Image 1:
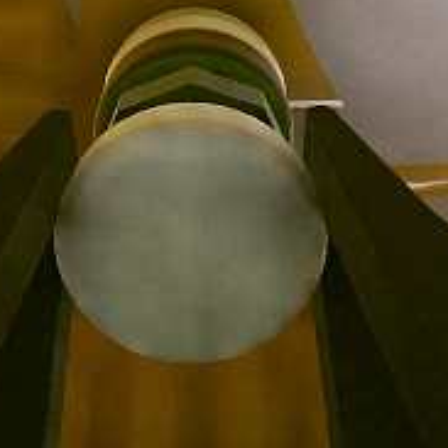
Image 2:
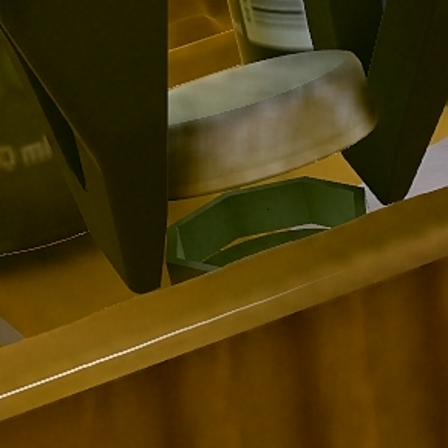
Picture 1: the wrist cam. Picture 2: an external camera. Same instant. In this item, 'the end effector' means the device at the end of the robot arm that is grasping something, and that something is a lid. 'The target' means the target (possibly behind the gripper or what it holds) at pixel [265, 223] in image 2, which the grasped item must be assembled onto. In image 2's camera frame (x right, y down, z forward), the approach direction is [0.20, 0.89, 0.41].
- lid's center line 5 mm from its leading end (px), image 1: (190, 239)
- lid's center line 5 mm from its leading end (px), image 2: (242, 120)
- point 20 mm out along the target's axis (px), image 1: (192, 255)
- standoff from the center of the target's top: 9.7 mm
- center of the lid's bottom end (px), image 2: (253, 158)
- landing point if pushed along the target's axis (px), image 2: (270, 229)
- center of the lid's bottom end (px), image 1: (191, 224)

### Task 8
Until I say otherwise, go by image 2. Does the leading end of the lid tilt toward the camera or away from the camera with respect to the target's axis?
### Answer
toward

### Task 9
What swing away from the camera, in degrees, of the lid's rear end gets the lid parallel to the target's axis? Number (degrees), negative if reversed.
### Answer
-11

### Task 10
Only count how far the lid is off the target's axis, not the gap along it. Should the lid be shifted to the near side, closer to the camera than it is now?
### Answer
No

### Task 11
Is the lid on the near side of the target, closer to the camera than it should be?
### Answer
Yes
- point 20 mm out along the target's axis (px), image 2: (230, 77)

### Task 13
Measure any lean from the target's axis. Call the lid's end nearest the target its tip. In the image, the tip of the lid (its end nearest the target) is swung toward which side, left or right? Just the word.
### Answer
right

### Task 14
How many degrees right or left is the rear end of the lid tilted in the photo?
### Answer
3° left.
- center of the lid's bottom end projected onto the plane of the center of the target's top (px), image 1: (191, 187)
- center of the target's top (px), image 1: (193, 173)
